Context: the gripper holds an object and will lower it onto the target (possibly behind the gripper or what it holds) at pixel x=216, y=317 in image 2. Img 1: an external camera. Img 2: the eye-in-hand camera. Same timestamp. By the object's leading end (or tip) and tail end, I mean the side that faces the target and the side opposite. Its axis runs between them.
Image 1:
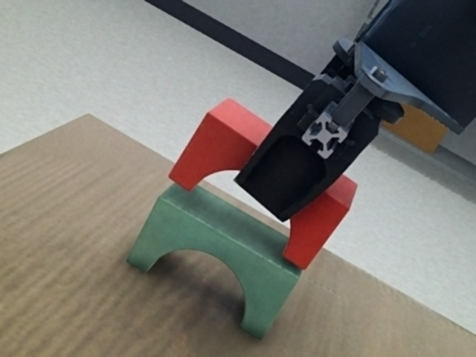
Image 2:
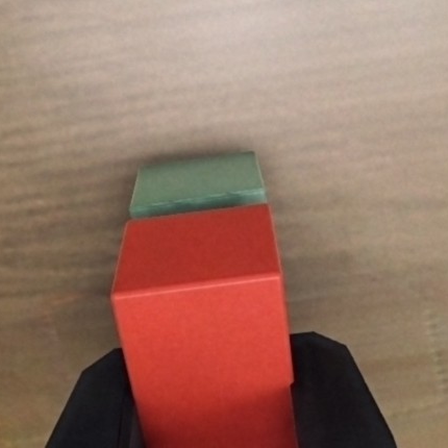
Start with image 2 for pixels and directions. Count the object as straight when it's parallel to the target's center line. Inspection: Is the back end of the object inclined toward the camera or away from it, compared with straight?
The back end is inclined 5° away from the camera.
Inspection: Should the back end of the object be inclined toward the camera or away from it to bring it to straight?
The back end should be inclined 5° toward the camera.
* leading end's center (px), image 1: (244, 211)
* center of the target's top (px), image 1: (237, 223)
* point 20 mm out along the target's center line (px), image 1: (262, 180)
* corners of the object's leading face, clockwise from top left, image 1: (166, 177), (190, 156), (316, 242), (304, 271)
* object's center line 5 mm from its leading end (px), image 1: (251, 201)
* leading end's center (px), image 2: (216, 329)
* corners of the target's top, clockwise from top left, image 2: (126, 206), (266, 186), (295, 414), (171, 433)
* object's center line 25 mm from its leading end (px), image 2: (218, 404)
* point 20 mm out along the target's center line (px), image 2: (218, 364)
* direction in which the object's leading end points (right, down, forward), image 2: [-0.05, -0.42, 0.91]
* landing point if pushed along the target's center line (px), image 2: (215, 317)
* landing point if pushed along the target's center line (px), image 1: (237, 223)
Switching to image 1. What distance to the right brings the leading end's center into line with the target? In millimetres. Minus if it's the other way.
0
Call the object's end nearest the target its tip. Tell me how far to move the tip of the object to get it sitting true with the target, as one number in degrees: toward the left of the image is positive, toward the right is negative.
-5°
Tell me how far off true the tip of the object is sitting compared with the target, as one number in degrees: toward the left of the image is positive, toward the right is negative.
5°
